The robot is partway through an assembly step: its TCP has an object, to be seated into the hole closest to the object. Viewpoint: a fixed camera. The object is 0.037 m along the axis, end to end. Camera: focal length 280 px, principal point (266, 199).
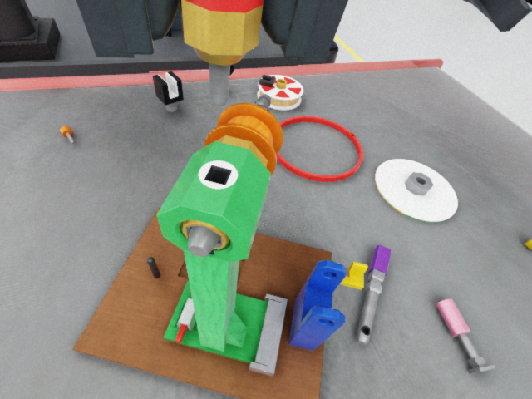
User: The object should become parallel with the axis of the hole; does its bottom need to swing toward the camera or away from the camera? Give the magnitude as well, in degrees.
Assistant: 2° toward
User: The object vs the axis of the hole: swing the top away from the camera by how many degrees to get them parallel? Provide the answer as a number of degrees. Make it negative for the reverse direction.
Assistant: 2
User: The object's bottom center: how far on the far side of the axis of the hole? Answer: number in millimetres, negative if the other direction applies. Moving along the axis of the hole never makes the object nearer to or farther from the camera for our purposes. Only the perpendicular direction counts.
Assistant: 2.7
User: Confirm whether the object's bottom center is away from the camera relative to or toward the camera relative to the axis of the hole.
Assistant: away
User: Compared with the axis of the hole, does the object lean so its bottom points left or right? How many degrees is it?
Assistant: 1° left
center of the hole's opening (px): (218, 174)
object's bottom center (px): (219, 103)
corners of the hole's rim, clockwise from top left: (212, 165), (230, 170), (224, 183), (205, 178)
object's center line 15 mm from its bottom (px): (220, 46)
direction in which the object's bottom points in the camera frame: [-0.15, 0.60, 0.79]
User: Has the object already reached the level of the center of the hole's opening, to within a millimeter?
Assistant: no
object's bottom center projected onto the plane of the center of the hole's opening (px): (219, 168)
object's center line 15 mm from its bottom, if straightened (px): (218, 45)
